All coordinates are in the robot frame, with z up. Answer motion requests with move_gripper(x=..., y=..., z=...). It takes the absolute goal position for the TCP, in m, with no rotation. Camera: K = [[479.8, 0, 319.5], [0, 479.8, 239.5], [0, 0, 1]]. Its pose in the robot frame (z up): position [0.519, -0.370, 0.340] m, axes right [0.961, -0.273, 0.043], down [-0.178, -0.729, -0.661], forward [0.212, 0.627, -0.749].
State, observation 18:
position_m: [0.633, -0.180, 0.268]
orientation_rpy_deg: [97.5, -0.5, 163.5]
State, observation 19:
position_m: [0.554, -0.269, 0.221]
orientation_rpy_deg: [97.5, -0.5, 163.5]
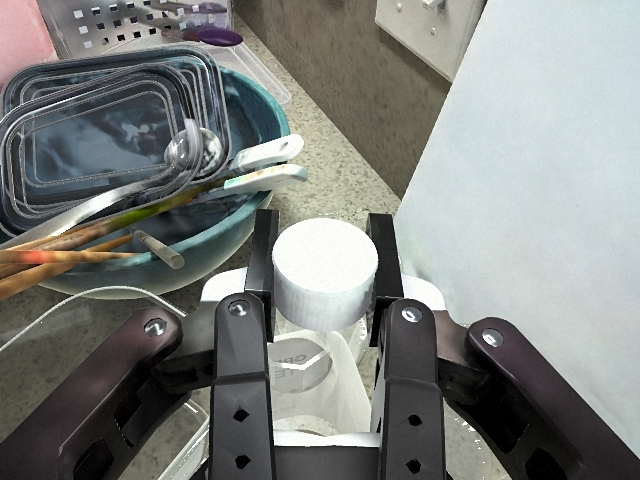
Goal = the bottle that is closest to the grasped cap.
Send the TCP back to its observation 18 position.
move_gripper(x=0.633, y=-0.180, z=0.268)

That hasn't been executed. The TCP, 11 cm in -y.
move_gripper(x=0.554, y=-0.379, z=0.221)
